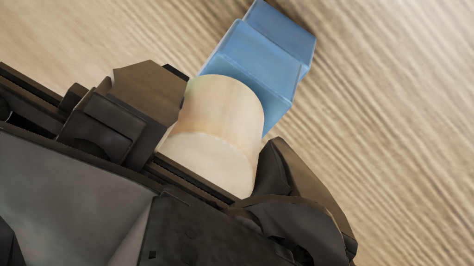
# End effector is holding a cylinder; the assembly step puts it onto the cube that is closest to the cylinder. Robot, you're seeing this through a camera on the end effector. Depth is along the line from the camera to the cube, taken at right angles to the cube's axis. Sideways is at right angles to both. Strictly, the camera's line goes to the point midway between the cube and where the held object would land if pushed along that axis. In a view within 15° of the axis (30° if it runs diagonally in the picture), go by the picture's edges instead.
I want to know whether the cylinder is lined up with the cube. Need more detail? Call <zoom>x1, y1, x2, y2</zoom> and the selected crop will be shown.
<zoom>140, 0, 380, 240</zoom>
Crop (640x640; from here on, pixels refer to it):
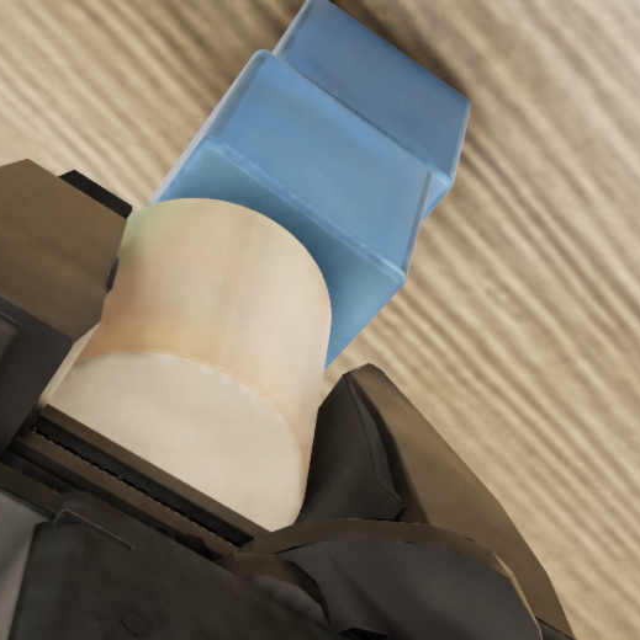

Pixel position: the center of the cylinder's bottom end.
(206, 306)

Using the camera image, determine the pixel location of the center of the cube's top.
(243, 288)

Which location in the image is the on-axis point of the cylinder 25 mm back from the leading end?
(166, 442)

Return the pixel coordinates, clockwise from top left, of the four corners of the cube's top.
(206, 132), (412, 281), (276, 426), (86, 295)

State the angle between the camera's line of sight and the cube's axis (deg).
33°

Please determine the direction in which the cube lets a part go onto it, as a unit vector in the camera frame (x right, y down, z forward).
[0.22, -0.54, 0.81]

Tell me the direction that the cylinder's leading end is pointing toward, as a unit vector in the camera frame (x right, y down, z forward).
[0.13, -0.57, 0.81]

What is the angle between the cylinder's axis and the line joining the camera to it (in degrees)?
34°

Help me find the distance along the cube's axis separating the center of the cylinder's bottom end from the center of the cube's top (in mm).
9.1 mm

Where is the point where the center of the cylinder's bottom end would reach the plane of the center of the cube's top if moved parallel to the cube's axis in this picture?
(225, 268)

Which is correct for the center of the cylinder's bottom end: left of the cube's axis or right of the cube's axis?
Left

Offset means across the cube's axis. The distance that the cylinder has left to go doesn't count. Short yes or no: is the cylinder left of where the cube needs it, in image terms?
Yes

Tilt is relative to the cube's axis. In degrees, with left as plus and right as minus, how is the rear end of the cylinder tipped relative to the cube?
-5°

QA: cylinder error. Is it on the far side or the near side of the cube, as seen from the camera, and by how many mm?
Near side, 1.6 mm

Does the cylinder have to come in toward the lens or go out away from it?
out
